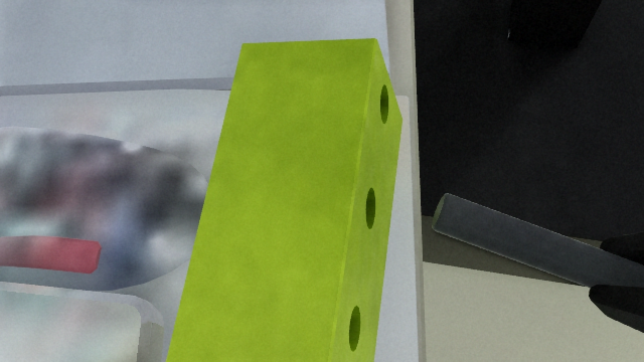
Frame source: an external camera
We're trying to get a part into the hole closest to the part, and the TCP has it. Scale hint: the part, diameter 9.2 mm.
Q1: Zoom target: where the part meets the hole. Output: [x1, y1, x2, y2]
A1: [304, 22, 644, 362]
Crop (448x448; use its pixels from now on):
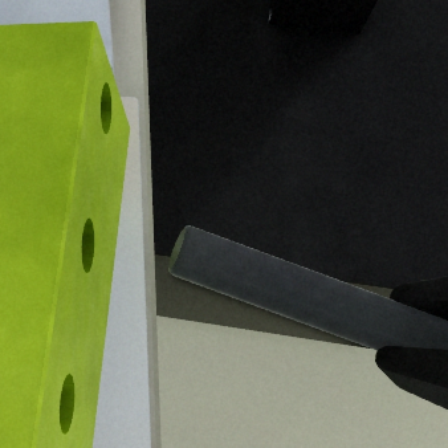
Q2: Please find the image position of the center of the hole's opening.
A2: (88, 245)
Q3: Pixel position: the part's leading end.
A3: (176, 248)
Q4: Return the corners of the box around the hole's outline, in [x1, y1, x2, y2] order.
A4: [81, 218, 94, 273]
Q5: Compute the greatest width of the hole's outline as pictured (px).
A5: 55
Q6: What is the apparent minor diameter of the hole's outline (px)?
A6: 13
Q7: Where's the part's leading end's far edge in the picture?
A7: (173, 246)
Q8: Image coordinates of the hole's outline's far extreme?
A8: (94, 245)
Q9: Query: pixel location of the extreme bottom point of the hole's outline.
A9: (87, 273)
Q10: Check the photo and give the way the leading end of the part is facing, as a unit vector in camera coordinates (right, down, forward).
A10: [-0.94, -0.34, 0.01]
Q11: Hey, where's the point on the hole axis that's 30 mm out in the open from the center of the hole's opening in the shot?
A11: (263, 252)
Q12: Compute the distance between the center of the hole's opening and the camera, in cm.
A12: 15.6 cm
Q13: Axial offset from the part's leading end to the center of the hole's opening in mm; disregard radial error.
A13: 16 mm
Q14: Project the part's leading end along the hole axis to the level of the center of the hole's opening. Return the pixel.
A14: (88, 245)
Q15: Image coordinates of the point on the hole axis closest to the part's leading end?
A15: (176, 249)
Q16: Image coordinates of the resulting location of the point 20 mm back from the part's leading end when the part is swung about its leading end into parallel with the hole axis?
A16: (298, 253)
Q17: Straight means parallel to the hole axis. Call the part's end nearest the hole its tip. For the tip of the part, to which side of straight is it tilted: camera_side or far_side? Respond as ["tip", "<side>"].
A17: ["tip", "camera_side"]
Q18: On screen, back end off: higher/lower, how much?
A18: Lower, 17.9°
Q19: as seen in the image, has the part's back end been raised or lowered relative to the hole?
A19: it's been lowered.
